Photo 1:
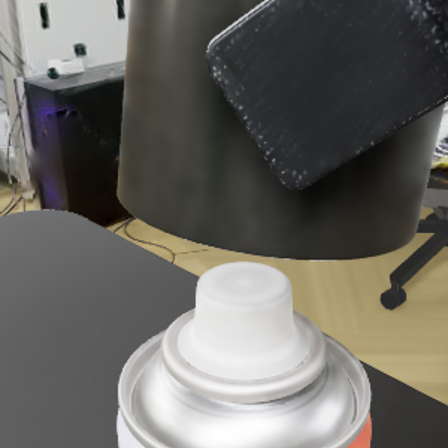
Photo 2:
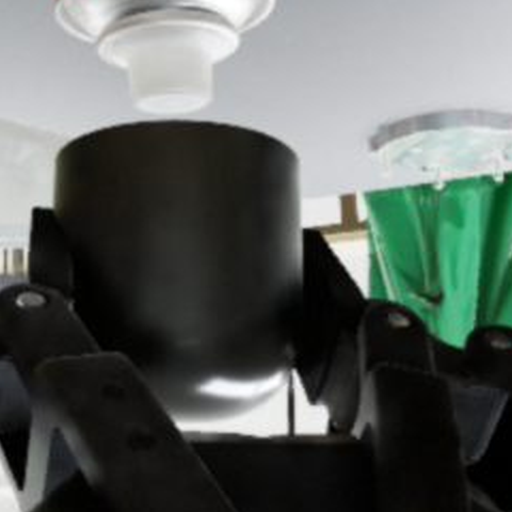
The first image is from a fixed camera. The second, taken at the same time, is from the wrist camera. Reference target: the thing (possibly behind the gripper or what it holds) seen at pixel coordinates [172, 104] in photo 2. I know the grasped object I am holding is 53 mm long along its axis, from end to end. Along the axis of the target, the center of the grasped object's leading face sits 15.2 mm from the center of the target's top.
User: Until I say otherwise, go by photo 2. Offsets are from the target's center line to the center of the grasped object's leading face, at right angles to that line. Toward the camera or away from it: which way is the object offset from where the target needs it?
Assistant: Toward
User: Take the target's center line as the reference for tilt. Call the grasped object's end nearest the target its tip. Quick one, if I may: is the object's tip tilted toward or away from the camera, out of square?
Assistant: Away
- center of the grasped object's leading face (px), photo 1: [265, 204]
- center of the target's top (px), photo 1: [243, 281]
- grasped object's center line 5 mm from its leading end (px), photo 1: [269, 176]
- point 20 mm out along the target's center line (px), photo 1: [244, 179]
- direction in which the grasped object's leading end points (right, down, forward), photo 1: [-0.11, 0.92, 0.38]
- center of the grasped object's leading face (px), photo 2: [177, 167]
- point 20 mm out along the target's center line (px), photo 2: [178, 193]
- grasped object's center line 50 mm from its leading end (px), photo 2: [172, 406]
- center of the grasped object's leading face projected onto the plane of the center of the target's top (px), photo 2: [172, 99]
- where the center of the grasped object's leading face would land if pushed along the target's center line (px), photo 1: [263, 279]
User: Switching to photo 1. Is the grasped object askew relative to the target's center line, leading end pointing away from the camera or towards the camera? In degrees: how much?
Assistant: towards, 5.6°
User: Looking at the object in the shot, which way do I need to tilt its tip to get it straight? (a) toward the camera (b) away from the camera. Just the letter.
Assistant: b
